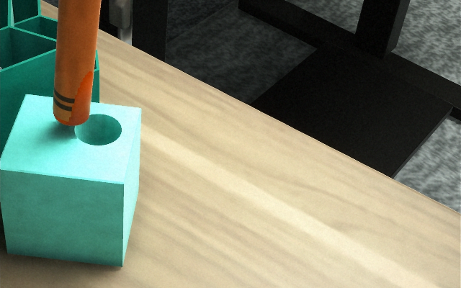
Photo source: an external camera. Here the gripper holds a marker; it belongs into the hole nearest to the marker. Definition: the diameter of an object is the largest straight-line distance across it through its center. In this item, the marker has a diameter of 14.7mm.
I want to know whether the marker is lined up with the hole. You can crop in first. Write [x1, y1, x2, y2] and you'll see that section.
[0, 0, 230, 230]
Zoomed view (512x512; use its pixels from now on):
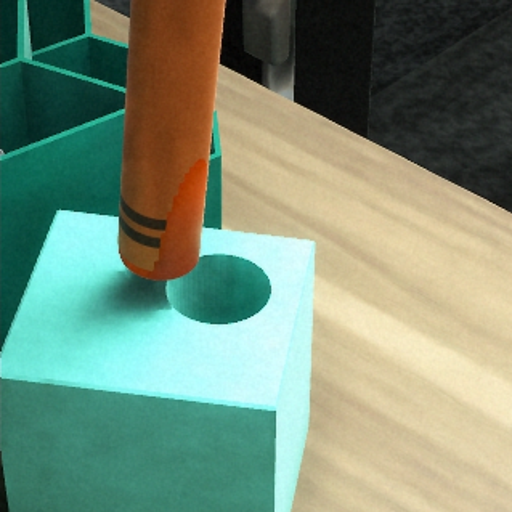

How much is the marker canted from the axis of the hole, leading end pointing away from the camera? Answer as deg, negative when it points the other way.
4

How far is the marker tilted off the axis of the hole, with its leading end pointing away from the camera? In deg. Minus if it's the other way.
4

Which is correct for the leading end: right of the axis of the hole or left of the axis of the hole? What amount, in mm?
Left, 11 mm
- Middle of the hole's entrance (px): [218, 288]
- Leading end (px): [159, 253]
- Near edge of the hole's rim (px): [220, 324]
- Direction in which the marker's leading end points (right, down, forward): [-0.20, 0.68, 0.71]
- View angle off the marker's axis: 45°
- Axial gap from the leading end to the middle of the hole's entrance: 8 mm
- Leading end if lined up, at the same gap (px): [218, 257]
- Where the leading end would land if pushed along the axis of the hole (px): [160, 284]
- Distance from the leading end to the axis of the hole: 11 mm
